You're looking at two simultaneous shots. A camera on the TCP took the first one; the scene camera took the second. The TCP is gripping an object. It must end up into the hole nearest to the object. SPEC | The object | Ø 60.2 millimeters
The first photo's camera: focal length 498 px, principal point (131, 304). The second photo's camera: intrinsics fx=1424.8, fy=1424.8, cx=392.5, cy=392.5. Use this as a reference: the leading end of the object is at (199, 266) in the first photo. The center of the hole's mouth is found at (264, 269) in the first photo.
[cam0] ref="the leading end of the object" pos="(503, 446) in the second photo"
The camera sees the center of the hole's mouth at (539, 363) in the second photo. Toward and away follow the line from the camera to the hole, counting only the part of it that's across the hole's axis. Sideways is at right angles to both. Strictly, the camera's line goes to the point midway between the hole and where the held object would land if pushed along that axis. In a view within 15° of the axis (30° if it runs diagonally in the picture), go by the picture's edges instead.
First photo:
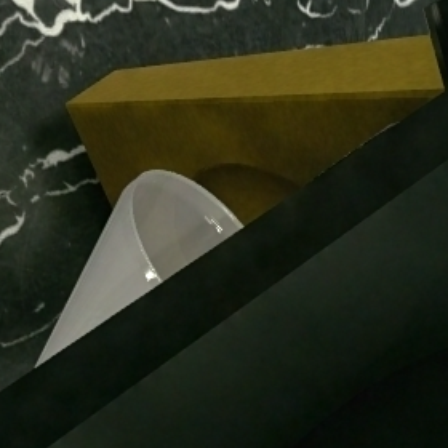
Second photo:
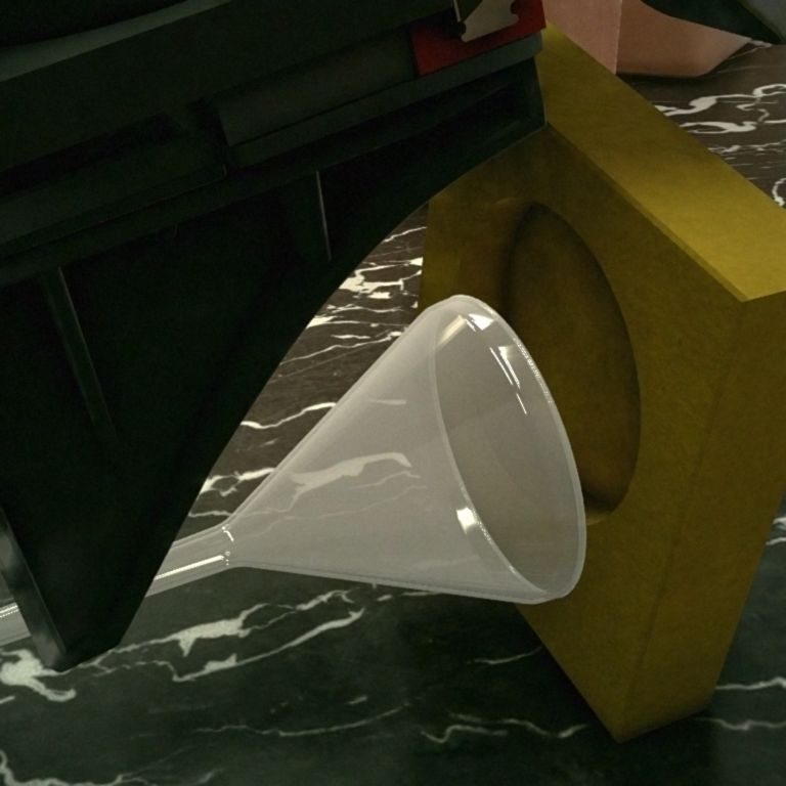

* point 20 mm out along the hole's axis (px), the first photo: (216, 318)
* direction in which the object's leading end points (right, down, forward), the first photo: [0.76, -0.58, 0.30]
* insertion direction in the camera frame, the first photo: [0.68, -0.63, 0.37]
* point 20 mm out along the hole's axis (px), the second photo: (444, 388)
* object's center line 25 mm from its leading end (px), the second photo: (384, 489)
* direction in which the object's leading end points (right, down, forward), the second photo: [0.90, -0.30, 0.31]
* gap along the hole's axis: 5.0 mm
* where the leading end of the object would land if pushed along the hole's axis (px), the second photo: (526, 440)
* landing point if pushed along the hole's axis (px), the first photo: (210, 255)
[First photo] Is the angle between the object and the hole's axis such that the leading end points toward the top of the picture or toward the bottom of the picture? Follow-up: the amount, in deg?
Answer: down, 6°
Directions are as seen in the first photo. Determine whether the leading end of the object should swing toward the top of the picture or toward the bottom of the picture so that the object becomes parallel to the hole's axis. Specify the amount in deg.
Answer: up, 6°
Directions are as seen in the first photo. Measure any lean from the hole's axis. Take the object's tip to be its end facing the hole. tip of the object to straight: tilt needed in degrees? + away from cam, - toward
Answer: +4°
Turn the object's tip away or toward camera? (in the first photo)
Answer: away
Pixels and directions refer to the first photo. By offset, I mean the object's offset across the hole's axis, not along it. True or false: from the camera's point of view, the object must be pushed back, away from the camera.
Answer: False
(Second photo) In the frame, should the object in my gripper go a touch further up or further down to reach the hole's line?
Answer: up
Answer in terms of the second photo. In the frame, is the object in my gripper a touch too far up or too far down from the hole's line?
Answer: down
